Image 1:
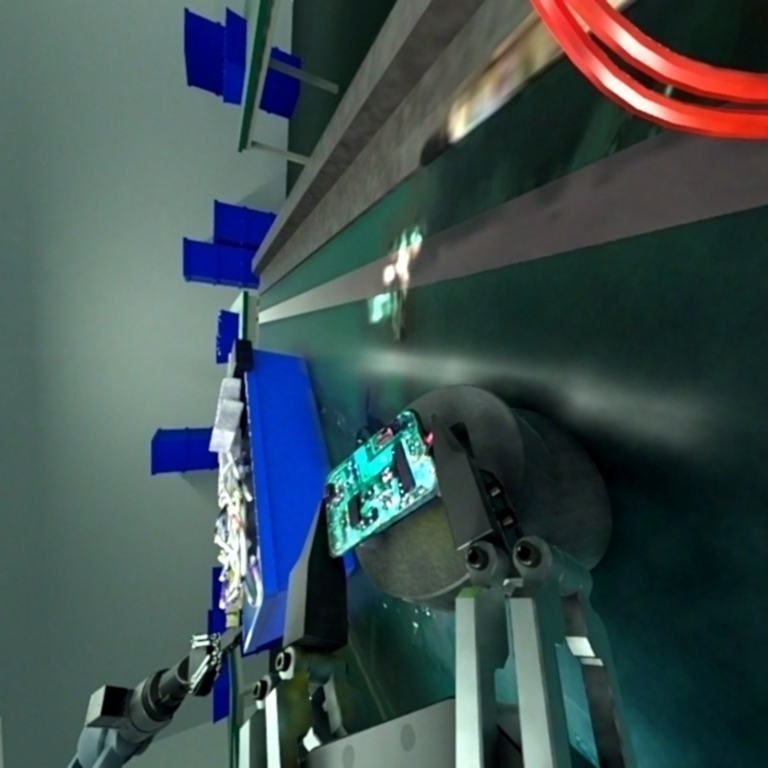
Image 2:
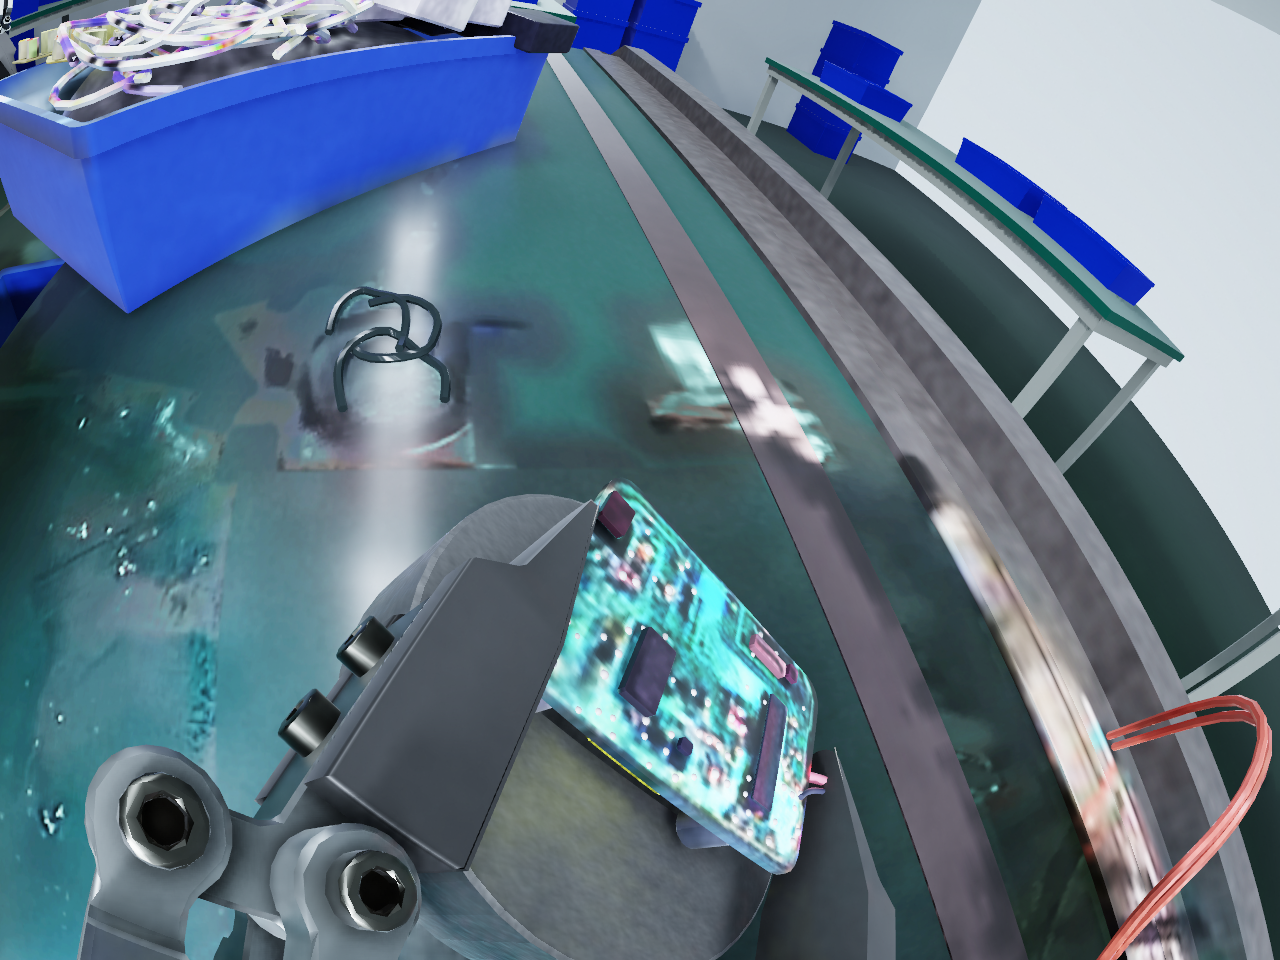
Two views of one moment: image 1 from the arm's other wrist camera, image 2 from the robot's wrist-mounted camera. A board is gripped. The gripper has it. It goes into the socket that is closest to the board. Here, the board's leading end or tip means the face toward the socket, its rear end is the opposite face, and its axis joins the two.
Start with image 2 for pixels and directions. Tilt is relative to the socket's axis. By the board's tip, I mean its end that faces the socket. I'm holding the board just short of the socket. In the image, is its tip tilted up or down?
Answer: Up
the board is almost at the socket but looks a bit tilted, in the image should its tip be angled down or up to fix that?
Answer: its tip should be angled down.
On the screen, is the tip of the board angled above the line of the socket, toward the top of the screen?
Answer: Yes
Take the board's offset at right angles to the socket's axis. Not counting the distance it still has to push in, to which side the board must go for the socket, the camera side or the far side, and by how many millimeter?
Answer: To the far side, 12.2 mm.
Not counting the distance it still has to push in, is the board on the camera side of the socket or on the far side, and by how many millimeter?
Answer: On the camera side, 12.2 mm.
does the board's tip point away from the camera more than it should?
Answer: yes
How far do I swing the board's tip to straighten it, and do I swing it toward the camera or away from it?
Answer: 5°, toward the camera
